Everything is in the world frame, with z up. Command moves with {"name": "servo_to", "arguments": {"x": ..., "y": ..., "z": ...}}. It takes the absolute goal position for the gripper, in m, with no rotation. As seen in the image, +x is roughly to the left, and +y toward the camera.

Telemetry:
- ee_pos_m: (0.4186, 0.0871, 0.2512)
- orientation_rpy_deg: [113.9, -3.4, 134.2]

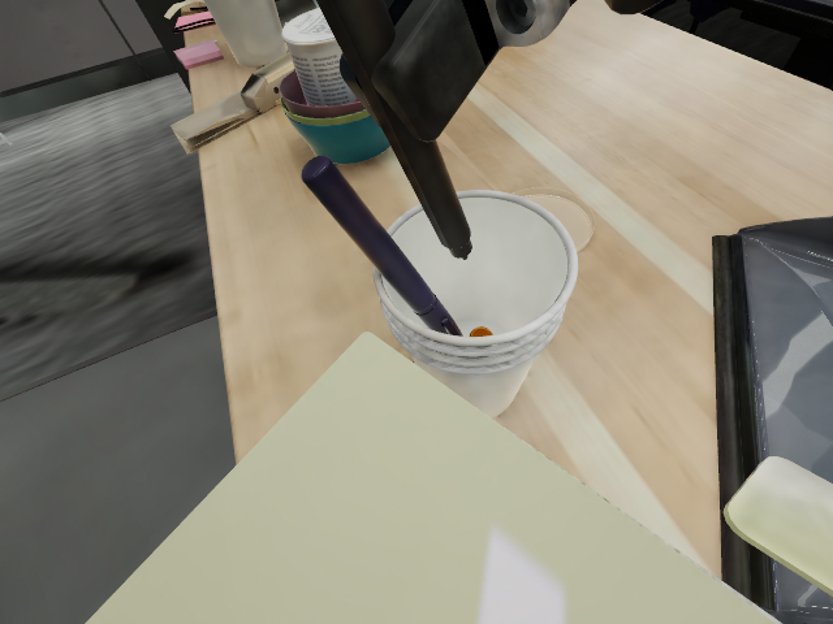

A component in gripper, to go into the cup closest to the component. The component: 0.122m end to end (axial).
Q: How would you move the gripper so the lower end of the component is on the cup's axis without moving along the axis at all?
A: {"name": "servo_to", "arguments": {"x": 0.4159, "y": 0.0845, "z": 0.2512}}
